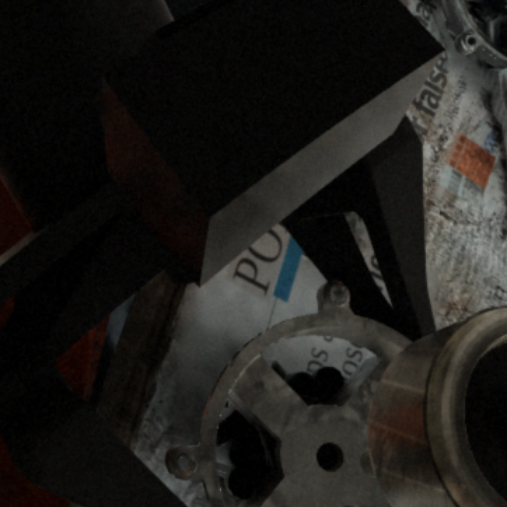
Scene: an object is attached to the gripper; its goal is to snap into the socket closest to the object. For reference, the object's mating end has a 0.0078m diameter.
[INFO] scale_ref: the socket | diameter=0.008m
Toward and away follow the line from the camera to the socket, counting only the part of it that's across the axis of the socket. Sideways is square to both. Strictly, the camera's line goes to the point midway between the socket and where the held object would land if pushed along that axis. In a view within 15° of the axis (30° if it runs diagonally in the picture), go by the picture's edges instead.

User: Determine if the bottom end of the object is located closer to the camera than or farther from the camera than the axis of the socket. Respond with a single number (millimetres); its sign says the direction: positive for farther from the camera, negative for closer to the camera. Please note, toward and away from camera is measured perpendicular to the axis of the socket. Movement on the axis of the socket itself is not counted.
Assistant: -0.3
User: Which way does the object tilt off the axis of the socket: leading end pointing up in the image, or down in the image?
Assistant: down
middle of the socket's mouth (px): [330, 457]
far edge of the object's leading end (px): [388, 464]
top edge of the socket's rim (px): [331, 442]
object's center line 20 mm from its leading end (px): [413, 454]
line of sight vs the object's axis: 27°
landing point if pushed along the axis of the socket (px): [329, 456]
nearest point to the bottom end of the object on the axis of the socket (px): [375, 463]
